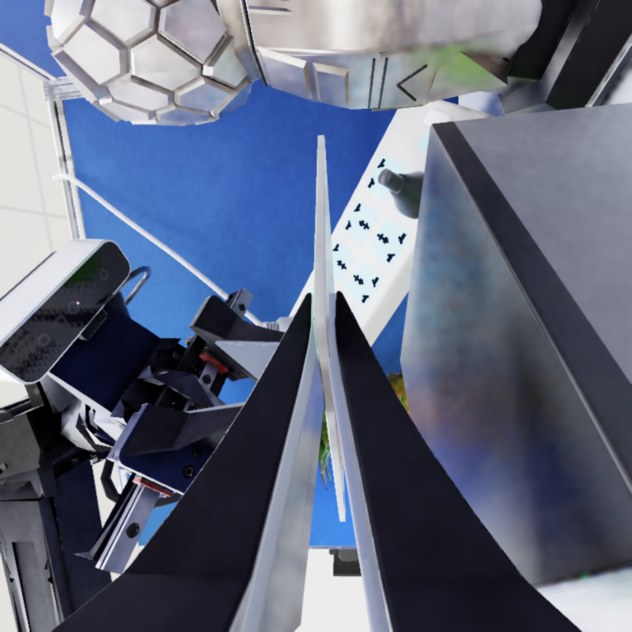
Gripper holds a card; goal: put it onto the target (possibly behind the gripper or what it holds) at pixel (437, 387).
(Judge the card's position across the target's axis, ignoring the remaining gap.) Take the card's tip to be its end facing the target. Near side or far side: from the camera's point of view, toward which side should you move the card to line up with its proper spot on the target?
Far side

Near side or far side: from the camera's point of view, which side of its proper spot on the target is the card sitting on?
Near side

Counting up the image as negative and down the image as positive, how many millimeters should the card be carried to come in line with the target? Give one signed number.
+21 mm
